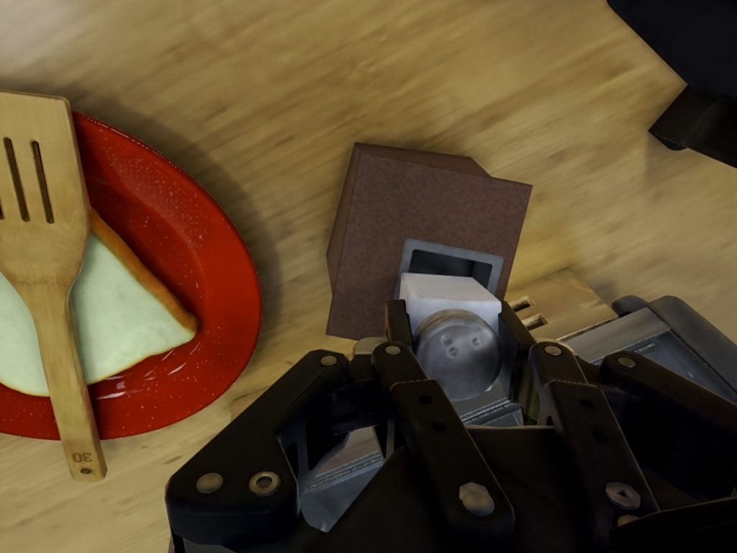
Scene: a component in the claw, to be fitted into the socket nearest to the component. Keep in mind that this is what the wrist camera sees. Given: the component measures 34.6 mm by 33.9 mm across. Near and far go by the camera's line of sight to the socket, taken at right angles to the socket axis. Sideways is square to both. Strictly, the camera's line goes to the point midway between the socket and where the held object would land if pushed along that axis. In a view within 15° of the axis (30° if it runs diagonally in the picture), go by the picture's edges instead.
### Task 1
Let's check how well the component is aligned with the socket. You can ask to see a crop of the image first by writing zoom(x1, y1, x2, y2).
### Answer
zoom(330, 210, 530, 410)
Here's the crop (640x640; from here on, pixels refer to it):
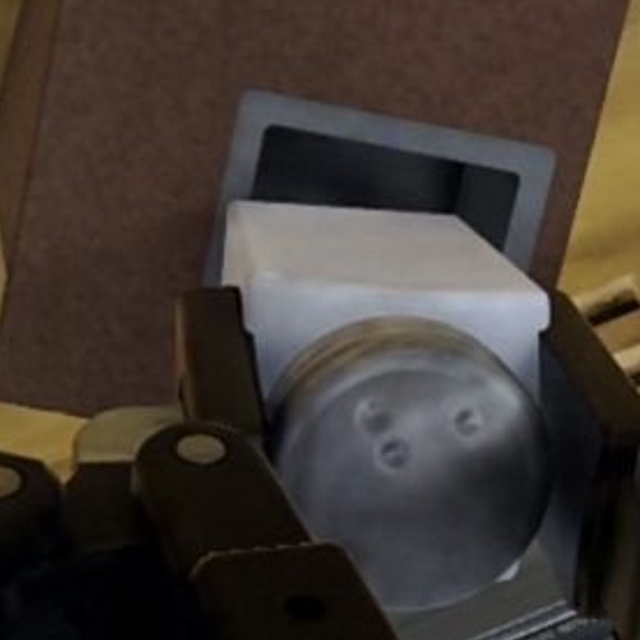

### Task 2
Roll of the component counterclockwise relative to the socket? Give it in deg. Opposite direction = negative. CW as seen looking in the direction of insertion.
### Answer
7

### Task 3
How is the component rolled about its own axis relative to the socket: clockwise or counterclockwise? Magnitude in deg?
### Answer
counterclockwise, 7°

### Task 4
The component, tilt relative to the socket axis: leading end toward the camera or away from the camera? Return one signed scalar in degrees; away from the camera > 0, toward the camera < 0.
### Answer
0

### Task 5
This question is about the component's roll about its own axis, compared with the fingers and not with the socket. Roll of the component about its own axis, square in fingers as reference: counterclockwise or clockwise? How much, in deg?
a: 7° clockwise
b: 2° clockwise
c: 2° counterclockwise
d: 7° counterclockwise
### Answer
b

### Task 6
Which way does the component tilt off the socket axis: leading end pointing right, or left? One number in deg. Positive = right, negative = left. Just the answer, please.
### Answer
0

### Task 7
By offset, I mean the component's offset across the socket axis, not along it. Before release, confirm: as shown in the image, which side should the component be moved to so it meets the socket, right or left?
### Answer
Right

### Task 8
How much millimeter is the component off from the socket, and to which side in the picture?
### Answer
7 mm to the left

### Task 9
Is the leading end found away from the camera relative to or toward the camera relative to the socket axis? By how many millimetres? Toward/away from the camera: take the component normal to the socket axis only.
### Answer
away, 3 mm

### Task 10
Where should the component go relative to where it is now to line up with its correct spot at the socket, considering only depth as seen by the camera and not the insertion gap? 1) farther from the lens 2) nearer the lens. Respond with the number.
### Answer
2

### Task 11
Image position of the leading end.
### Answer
(333, 321)

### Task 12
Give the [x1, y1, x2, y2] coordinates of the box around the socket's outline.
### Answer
[211, 122, 522, 424]

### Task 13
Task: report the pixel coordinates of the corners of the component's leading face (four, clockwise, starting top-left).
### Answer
(228, 198), (459, 214), (435, 441), (210, 424)

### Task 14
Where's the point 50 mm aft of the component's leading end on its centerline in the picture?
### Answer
(383, 428)

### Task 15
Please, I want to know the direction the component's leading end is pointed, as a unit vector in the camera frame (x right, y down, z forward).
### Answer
[0.03, -0.17, 0.98]

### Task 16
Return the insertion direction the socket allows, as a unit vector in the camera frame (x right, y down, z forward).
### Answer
[0.02, -0.17, 0.99]

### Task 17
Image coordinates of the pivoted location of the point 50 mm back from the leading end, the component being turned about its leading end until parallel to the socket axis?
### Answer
(388, 429)

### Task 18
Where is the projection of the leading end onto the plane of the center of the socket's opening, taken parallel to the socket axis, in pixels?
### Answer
(331, 318)
